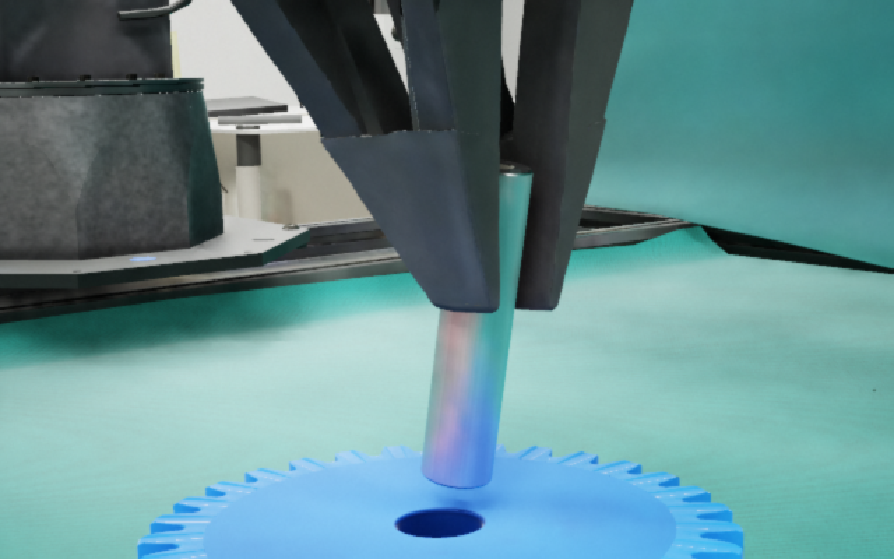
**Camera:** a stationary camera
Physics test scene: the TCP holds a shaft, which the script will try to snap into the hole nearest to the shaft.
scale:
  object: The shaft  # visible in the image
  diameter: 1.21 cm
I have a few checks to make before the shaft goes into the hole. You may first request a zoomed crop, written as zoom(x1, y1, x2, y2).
zoom(330, 259, 630, 559)
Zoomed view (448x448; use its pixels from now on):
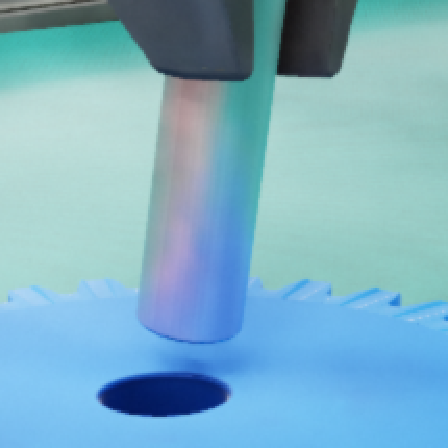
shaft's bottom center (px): (188, 322)
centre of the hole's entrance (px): (164, 393)
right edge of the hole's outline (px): (228, 391)
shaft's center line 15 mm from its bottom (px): (204, 198)
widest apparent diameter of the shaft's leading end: 107 px
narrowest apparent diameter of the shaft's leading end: 43 px
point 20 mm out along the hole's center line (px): (159, 216)
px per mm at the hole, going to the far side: 3.0
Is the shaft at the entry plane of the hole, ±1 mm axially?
no
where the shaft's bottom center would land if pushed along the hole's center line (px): (189, 370)
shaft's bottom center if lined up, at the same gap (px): (163, 343)
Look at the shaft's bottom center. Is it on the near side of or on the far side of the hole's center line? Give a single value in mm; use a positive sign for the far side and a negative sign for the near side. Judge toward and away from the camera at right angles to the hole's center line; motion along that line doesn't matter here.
8
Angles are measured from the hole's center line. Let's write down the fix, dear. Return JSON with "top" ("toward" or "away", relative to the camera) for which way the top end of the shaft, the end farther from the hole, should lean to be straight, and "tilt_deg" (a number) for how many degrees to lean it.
{"top": "away", "tilt_deg": 7}
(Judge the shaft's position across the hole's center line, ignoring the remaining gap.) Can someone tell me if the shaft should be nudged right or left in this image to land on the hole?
It should be nudged left.
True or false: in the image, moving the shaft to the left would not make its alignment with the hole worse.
True
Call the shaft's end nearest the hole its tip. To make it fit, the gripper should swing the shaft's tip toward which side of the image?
Right
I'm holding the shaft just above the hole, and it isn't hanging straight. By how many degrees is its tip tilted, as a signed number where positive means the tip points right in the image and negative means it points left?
-8°
